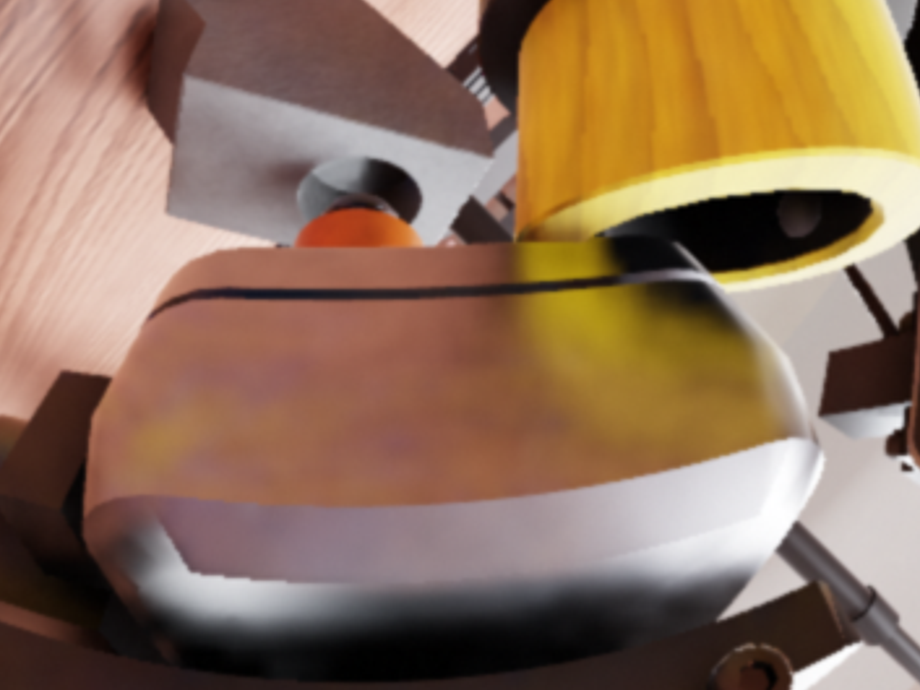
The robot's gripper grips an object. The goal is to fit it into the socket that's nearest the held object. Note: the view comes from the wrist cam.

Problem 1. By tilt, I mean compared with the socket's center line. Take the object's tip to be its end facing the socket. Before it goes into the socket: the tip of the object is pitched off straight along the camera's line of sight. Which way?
Away from the lens
